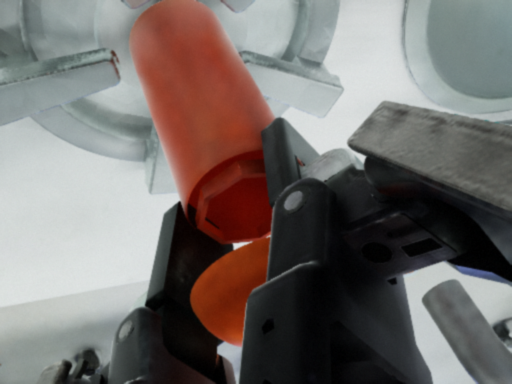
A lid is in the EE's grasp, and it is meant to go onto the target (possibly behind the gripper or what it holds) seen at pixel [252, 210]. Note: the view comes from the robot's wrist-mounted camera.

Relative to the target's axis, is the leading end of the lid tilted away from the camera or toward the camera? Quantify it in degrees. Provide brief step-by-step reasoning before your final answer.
If it were straight, the lid would be seen about 60° from end-on
It's seen about 62° from end-on
Its tail end leans 62 - 60 = 2° away from the camera, so its leading end points toward the camera
=> toward, 2°
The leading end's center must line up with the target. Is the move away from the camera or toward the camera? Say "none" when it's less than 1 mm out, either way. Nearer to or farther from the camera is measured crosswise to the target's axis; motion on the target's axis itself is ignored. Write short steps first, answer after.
Leading end at (264, 279), target at (252, 210)
Gap along the axis ≈ 22.3 mm
Pushed straight on, it lands at (240, 207)
Its miss has a component of 6.5 px toward the camera
Scale that way ≈ 2.34 px/mm
Offset = 6.5 / 2.34 = 2.8 mm
=> away
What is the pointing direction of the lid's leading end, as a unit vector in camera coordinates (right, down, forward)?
[-0.28, -0.74, 0.61]
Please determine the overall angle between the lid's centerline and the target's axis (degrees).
1°
